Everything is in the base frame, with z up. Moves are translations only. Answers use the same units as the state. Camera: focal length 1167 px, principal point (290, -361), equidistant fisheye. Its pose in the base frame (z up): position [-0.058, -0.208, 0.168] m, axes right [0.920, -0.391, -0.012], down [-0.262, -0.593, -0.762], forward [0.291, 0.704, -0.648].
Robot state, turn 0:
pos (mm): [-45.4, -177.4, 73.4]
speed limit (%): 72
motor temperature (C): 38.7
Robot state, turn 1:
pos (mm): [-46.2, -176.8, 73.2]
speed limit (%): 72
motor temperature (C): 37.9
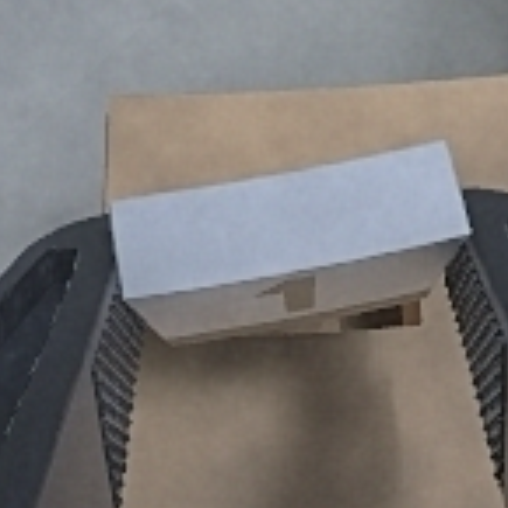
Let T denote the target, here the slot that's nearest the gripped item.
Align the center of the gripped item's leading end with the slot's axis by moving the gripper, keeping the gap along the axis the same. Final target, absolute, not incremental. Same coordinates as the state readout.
[-46.1, -175.2, 73.2]
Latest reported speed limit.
72%
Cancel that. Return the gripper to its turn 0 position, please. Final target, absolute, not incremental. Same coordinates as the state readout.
[-45.4, -177.4, 73.4]
